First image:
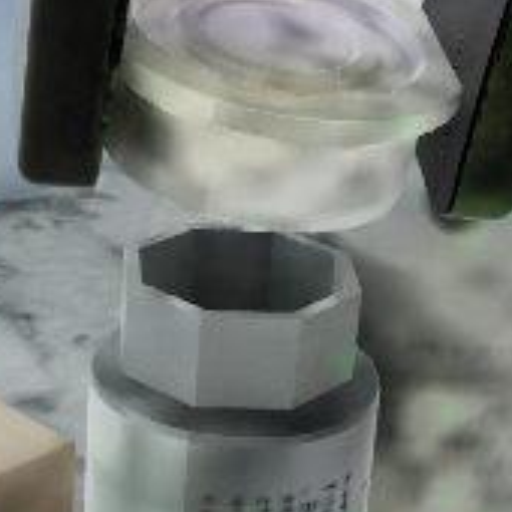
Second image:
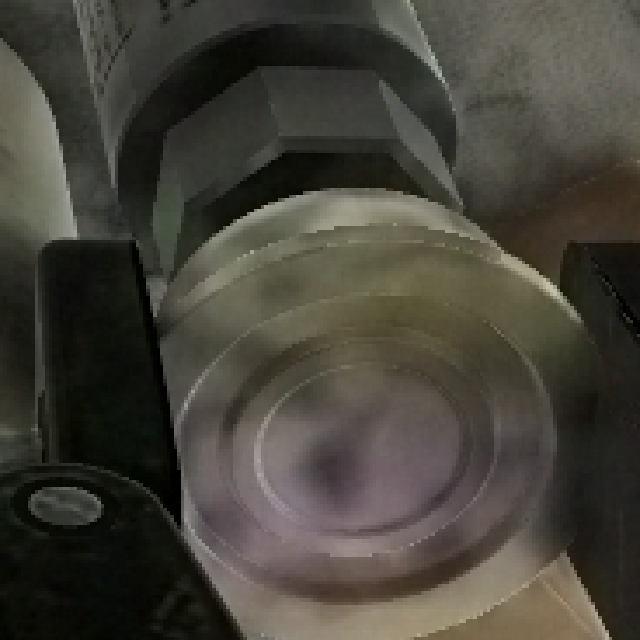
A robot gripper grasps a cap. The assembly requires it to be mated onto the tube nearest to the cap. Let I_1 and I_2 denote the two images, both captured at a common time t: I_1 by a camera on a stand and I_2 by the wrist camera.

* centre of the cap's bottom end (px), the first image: (253, 156)
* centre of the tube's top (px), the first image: (241, 268)
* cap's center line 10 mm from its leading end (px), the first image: (273, 58)
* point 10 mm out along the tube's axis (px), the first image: (248, 170)
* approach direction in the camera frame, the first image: [-0.09, 0.88, 0.46]
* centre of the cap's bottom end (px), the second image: (339, 351)
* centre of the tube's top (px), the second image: (314, 250)
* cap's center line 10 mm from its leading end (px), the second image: (357, 431)
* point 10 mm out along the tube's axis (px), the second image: (341, 335)
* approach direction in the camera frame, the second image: [-0.09, -0.61, 0.79]
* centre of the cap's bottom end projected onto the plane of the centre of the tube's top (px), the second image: (308, 255)
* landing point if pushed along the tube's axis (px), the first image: (244, 267)
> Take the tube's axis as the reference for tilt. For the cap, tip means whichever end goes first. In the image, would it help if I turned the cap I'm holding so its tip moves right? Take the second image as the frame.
No
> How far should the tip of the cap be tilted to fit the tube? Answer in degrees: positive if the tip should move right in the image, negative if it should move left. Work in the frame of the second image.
-3°
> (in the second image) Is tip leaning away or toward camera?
away
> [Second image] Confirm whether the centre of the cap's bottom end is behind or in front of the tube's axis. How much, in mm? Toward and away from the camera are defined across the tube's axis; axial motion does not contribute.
behind, 0.3 mm
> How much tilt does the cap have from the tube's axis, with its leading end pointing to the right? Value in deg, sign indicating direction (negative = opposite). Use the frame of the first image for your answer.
-7
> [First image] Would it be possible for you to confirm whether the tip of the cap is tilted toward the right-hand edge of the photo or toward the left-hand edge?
It is tilted toward the left-hand edge.
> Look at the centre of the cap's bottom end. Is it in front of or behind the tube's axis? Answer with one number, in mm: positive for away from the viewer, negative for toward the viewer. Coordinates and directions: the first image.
0.5
